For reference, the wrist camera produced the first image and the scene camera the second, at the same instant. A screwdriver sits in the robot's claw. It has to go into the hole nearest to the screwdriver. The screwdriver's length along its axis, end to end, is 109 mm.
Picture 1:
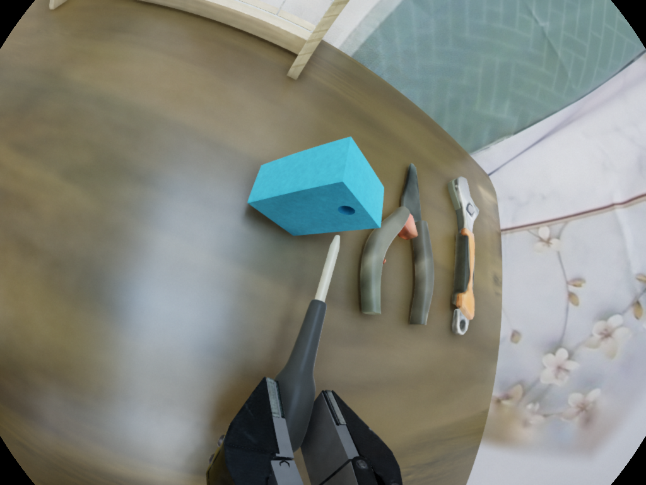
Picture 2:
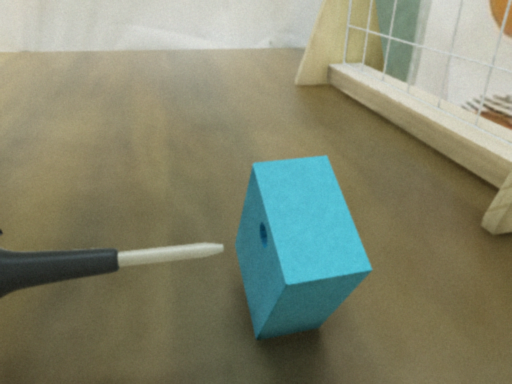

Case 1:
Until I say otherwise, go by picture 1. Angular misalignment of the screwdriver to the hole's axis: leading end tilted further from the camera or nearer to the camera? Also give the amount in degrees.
1.4° further

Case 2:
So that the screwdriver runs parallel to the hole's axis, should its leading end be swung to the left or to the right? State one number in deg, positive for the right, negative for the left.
-4.8

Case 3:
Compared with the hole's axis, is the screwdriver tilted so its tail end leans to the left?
Yes

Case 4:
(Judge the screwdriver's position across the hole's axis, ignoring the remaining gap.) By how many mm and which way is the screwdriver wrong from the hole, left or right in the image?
2.0 mm left

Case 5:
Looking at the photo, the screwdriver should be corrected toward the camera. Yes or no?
Yes

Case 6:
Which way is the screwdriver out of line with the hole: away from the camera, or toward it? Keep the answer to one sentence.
It is out of line away from the camera.
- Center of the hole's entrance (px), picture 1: x=346, y=210
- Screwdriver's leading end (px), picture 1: x=337, y=236
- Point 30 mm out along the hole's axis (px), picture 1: x=336, y=265
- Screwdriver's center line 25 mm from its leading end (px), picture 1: x=324, y=282
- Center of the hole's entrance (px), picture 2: x=263, y=235
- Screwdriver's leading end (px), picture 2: x=223, y=247
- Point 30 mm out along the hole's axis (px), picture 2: x=174, y=247
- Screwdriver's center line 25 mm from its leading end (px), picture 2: x=147, y=256
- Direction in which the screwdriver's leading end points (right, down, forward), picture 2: [0.98, -0.09, 0.16]
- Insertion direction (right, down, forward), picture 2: [0.96, -0.11, 0.24]
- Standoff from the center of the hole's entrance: 13.9 mm
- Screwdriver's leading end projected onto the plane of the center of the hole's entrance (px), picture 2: x=262, y=241
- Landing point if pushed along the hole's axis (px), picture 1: x=342, y=212

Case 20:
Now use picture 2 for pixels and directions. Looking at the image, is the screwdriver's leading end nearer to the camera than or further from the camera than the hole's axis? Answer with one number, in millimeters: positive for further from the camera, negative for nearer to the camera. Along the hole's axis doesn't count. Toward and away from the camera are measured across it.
+2.4

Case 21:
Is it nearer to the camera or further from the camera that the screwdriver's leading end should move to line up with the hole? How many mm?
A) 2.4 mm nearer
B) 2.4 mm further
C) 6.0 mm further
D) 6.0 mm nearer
A

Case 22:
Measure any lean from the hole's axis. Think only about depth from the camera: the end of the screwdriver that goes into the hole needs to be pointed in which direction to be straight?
Away from the camera

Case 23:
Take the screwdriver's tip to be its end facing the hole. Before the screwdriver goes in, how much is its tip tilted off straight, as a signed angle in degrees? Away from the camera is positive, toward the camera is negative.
-4.6°
